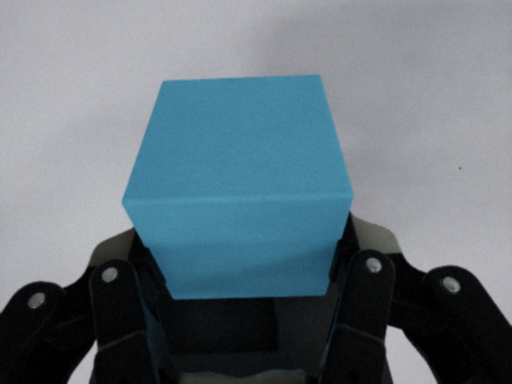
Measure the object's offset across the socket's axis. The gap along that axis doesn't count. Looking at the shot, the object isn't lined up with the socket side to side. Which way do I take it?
Left
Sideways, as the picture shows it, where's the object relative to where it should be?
Too far right
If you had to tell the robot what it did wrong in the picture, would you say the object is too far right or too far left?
I'd say it's too far right.
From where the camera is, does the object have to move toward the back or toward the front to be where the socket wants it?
front
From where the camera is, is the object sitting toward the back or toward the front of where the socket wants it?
back
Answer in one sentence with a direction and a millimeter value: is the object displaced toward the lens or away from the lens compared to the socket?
It is displaced 7.7 mm away from the lens.
